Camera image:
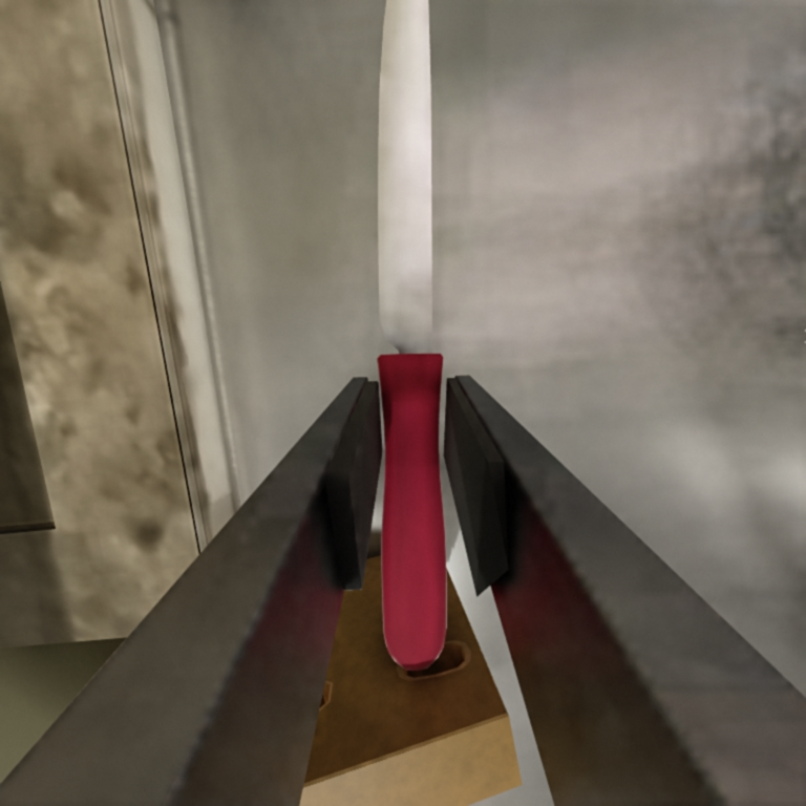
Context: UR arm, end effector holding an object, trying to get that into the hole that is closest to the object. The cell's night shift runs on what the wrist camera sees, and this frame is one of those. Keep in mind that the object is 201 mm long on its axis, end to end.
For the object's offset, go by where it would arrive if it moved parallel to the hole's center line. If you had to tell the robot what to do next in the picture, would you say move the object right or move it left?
I'd say move it right.
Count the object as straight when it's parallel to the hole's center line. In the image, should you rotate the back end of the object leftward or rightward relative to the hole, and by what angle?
Leftward, 10°
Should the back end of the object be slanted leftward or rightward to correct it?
It should be slanted leftward.
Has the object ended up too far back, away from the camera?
No
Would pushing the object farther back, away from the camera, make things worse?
No
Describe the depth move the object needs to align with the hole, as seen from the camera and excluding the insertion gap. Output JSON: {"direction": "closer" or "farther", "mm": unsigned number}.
{"direction": "farther", "mm": 3.0}
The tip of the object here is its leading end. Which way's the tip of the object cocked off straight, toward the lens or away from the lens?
Away
